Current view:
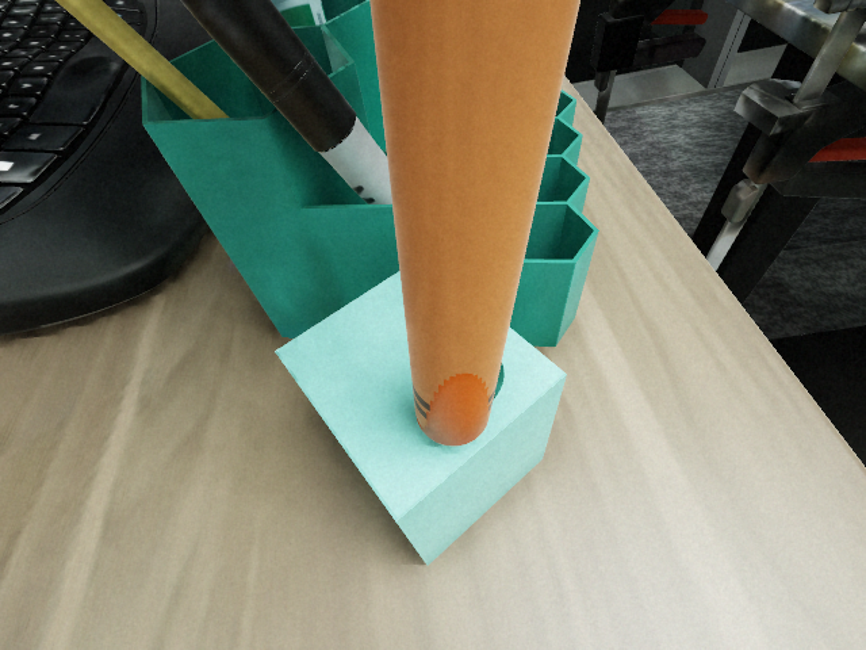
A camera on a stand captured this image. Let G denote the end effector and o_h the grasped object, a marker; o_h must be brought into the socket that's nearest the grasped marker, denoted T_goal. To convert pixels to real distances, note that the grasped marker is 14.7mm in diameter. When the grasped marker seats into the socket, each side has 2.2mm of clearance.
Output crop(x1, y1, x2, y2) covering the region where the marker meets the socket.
crop(310, 200, 760, 650)
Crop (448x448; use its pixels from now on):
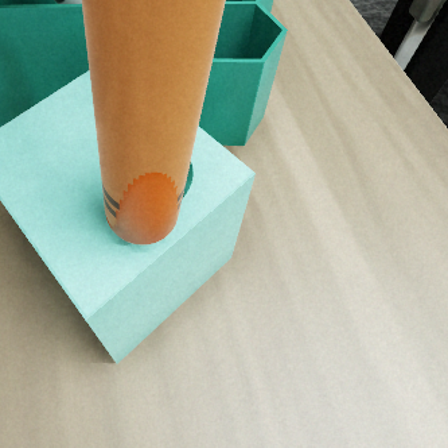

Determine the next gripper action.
Swing the marker's upper end 5° to the left, pivoting on its bottom. Move the marker 2.4 mm to the right and 10.2 mm away from the viewer. Then slide it straight in.
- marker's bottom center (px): x=141, y=210
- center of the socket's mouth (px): x=148, y=171
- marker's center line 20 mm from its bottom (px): x=144, y=158
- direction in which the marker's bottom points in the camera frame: [0.01, 0.59, 0.81]
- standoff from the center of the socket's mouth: 2.5 mm
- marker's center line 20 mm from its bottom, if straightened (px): x=133, y=157
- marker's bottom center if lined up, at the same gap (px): x=148, y=165
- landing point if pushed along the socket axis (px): x=142, y=216
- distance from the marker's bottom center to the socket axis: 10.4 mm
